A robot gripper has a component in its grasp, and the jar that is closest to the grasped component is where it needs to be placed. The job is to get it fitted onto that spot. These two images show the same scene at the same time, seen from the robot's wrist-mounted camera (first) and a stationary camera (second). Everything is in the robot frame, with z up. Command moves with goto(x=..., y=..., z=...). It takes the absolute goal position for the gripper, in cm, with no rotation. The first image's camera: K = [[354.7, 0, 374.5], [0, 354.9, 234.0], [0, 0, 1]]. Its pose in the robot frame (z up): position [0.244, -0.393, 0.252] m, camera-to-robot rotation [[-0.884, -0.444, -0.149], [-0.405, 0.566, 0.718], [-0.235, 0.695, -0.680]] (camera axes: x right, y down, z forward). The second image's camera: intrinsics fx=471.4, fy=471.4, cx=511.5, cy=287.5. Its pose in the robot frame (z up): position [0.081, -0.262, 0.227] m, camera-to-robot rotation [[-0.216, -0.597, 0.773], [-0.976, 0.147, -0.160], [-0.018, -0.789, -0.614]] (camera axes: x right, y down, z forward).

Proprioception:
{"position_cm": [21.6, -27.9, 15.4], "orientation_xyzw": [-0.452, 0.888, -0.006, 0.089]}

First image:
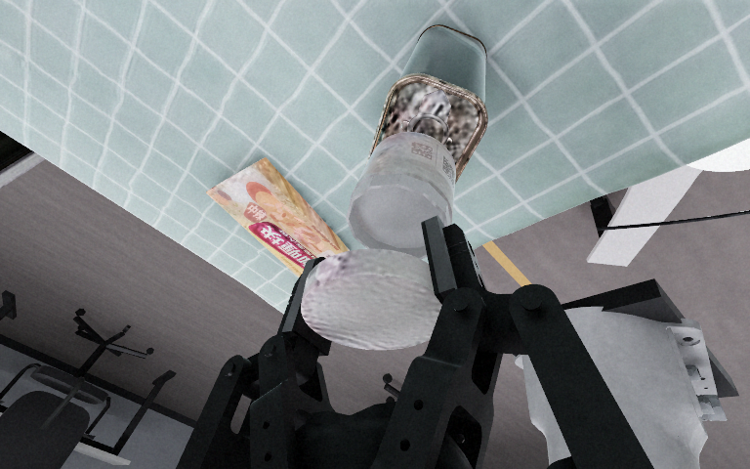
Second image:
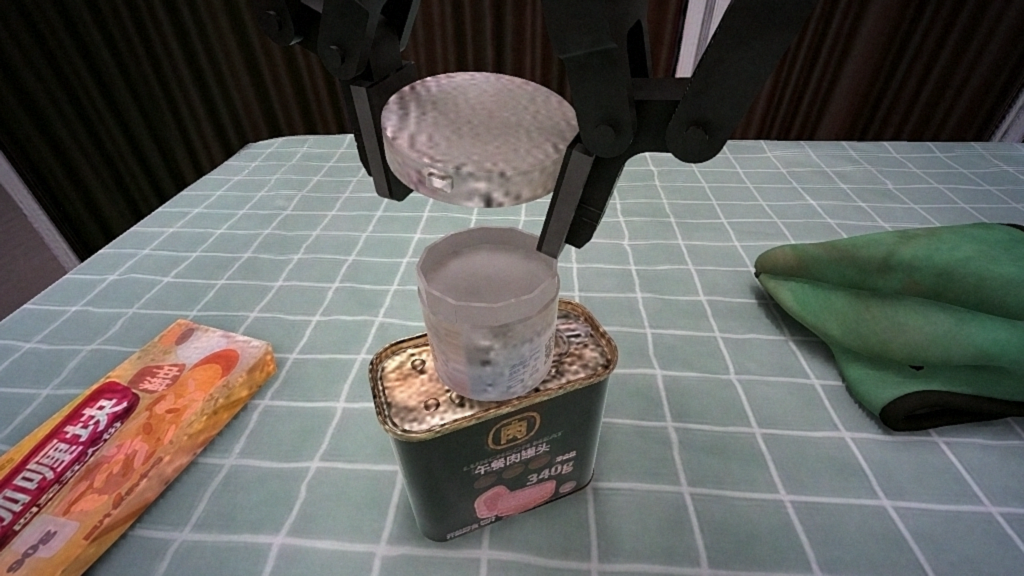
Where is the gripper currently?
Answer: [21.6, -27.9, 15.4]
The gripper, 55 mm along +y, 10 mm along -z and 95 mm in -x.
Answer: goto(x=12.1, y=-22.4, z=14.4)
